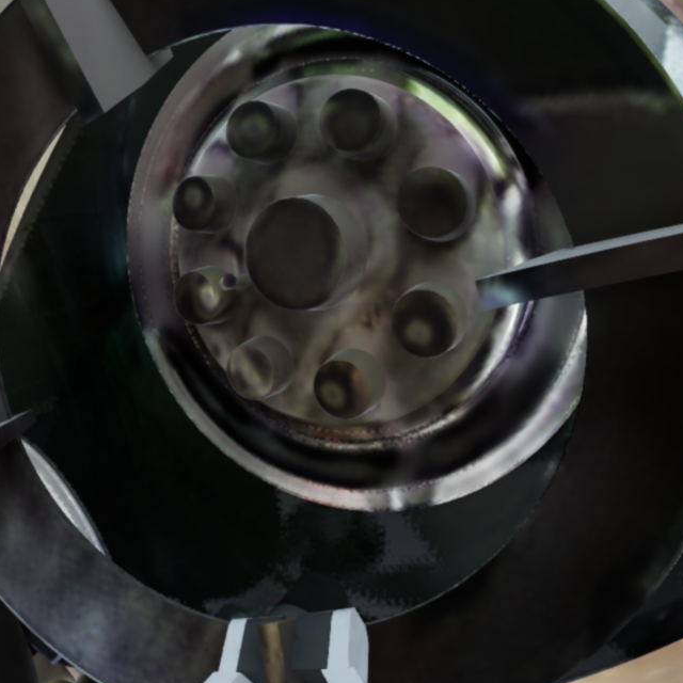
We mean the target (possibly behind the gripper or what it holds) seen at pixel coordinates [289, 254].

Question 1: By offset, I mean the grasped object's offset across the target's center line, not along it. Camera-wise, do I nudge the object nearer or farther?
farther
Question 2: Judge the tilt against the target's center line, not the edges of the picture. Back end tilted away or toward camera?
toward
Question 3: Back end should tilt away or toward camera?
away
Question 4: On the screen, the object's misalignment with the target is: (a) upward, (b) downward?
(b) downward
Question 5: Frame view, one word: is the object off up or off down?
down
